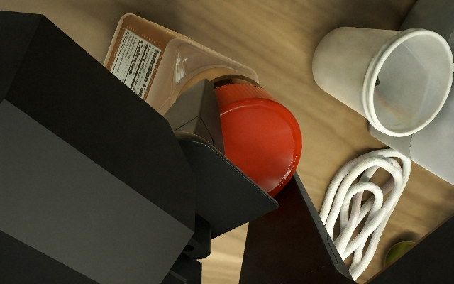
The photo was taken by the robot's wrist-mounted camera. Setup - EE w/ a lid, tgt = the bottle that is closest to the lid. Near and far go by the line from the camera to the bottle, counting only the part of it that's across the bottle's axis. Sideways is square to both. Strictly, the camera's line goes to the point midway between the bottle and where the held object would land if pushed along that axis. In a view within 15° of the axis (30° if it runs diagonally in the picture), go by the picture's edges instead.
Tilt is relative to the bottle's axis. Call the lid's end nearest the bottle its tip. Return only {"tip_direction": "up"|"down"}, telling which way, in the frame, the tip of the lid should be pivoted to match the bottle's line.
{"tip_direction": "down"}

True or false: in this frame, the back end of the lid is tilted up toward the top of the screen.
False

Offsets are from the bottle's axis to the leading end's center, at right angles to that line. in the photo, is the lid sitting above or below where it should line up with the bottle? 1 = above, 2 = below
2

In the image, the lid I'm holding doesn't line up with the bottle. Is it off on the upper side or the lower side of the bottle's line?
lower

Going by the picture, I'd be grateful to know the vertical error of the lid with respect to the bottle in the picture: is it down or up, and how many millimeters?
Down, 5 mm

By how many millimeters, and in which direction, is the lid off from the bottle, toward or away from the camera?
2 mm toward the camera

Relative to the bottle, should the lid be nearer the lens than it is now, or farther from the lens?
Farther

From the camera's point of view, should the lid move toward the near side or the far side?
Toward the far side.
